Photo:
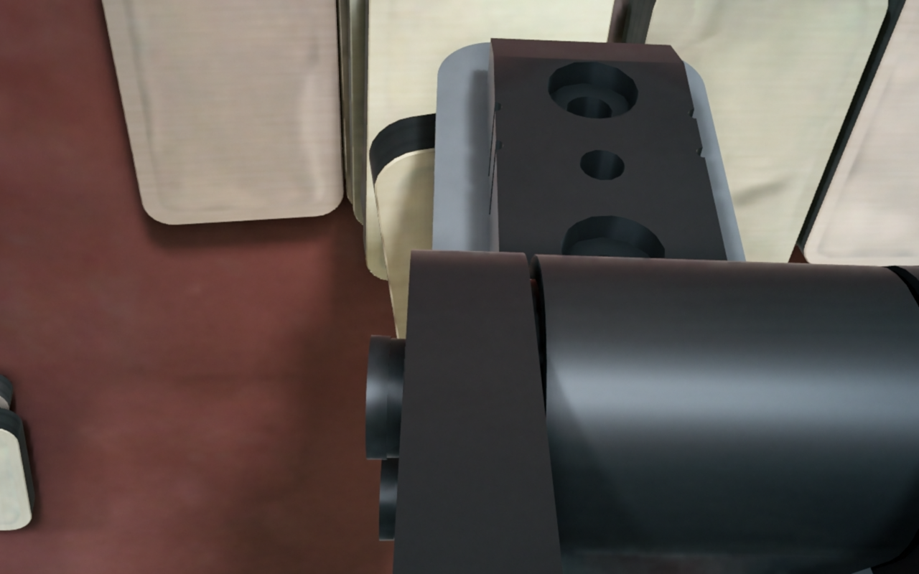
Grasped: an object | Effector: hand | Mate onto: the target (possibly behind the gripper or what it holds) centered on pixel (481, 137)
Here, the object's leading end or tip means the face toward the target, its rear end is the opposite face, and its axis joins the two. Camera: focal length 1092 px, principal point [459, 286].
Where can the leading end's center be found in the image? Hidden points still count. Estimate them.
[525, 275]
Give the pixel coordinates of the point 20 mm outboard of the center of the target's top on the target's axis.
[509, 238]
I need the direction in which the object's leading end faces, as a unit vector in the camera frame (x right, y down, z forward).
[-0.16, -0.74, 0.65]
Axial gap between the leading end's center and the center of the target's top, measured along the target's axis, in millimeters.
29.0 mm
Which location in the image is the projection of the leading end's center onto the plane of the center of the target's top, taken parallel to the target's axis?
[481, 121]
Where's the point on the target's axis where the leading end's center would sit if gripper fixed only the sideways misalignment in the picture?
[524, 292]
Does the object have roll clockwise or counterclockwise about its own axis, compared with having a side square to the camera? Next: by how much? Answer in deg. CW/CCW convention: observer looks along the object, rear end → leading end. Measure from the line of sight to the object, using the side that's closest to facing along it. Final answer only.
clockwise, 10 deg
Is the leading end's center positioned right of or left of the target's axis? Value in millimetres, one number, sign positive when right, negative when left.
0.6
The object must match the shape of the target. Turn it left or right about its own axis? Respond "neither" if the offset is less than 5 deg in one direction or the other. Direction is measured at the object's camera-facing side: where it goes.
right
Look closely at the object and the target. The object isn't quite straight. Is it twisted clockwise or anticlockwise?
anticlockwise
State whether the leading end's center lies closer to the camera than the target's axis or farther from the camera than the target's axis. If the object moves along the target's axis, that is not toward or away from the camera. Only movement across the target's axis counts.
closer
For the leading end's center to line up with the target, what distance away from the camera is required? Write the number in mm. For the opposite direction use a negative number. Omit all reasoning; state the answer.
2.4
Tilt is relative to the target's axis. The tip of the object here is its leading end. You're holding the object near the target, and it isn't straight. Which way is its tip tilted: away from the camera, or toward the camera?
toward
